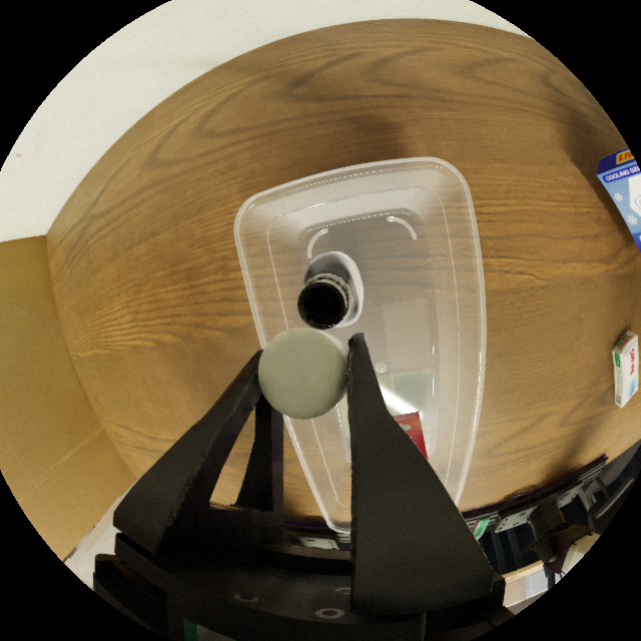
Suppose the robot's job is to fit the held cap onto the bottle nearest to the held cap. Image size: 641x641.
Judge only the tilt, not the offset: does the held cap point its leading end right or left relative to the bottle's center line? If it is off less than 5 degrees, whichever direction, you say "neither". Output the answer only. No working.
neither

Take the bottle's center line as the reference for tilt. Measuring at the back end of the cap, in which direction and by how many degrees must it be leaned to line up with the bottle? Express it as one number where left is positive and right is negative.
-3°

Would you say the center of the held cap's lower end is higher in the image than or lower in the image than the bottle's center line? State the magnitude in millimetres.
lower, 15 mm

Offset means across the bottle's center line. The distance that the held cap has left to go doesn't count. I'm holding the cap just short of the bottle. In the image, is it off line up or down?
down

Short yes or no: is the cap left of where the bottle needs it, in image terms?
No

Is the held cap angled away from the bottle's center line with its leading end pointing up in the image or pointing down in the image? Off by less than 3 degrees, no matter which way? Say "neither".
down

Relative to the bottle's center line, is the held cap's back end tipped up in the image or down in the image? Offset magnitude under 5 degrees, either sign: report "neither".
up

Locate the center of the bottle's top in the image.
(320, 306)

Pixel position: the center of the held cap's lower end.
(312, 370)

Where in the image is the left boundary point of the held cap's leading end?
(275, 366)

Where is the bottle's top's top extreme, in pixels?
(320, 281)

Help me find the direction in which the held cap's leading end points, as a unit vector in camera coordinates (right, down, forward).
[0.23, 0.12, 0.97]

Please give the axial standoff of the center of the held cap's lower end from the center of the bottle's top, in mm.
39 mm

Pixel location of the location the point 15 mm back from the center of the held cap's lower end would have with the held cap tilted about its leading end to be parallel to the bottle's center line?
(301, 392)

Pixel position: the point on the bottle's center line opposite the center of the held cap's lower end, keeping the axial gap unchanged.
(299, 331)

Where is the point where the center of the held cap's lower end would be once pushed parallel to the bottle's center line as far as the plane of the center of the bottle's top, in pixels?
(329, 335)
